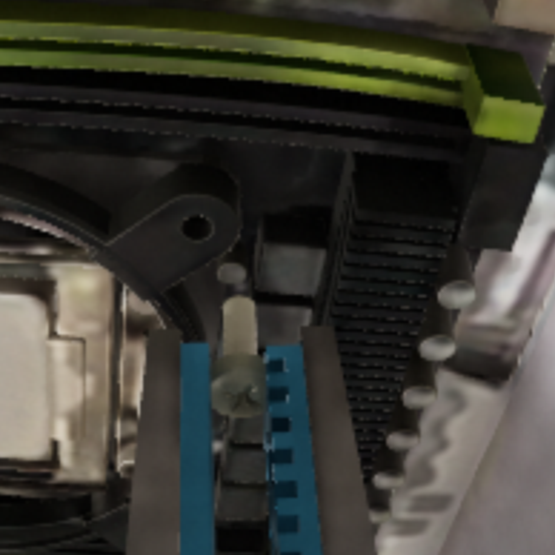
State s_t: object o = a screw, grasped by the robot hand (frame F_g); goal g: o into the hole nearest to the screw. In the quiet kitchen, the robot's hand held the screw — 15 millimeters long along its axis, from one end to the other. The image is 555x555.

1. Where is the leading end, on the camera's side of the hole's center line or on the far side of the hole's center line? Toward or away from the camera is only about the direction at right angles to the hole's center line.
Camera's side

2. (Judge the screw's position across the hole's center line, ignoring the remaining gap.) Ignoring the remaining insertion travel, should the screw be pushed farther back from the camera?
Yes.

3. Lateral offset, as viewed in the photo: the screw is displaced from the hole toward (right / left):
Right

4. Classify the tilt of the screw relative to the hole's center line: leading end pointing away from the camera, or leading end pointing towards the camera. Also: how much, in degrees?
0 deg
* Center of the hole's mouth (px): (196, 228)
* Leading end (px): (239, 305)
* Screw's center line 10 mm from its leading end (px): (240, 364)
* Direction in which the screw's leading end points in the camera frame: [-0.03, -0.74, 0.68]
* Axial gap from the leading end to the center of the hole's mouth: 17.8 mm
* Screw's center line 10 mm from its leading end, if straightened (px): (240, 364)
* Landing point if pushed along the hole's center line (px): (237, 215)
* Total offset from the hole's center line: 5.9 mm
